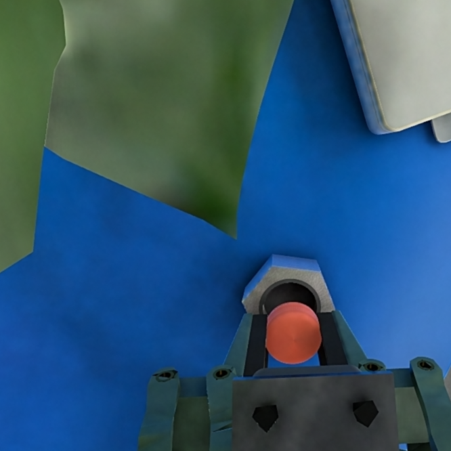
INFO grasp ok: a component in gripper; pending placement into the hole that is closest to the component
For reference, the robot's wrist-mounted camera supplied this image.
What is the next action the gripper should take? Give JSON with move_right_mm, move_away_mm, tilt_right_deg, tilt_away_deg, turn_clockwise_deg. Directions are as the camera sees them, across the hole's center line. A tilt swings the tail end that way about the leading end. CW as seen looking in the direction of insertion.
{"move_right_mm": -0.3, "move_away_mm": -4.5, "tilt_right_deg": -1, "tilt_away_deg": 1, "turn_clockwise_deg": 0}

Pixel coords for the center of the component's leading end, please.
(292, 325)

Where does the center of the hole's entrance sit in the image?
(290, 308)

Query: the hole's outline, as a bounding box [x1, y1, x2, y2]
[263, 282, 316, 332]

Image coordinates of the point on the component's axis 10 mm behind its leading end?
(293, 335)

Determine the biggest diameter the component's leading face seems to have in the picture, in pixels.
53

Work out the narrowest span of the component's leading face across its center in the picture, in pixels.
48

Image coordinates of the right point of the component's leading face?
(318, 322)

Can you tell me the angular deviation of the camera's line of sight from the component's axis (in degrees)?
27

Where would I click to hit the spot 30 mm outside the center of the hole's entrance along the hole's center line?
(292, 336)

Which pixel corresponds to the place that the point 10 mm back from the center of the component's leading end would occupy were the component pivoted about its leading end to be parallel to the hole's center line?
(292, 335)

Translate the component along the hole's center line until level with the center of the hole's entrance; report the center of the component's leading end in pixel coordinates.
(291, 315)
